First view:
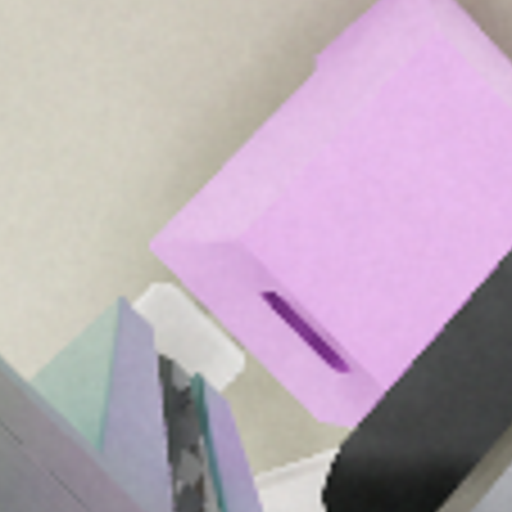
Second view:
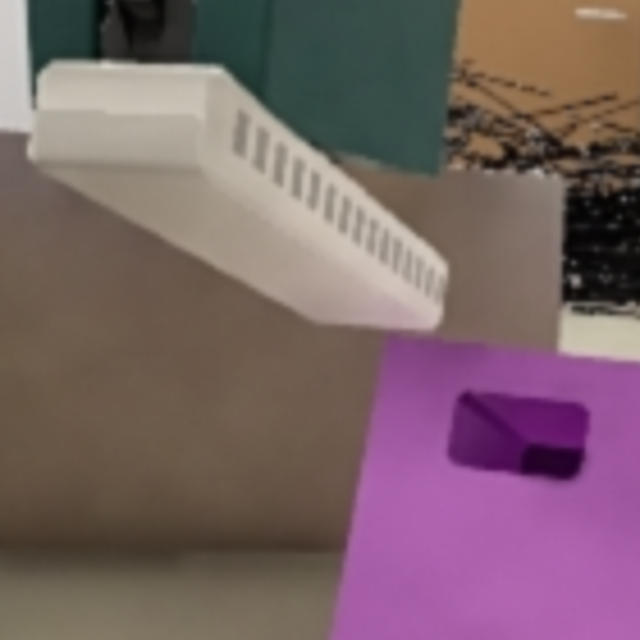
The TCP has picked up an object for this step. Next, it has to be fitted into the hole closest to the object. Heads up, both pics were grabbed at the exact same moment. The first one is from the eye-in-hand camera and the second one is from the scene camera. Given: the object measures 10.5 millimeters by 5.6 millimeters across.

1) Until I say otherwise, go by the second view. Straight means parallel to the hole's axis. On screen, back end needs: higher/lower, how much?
Higher, 4°
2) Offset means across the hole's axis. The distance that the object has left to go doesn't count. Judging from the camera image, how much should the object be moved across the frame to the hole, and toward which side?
8.5 mm toward the right
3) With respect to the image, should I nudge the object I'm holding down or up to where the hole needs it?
down
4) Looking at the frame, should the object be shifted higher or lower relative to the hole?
Lower
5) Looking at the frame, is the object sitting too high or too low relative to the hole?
Too high
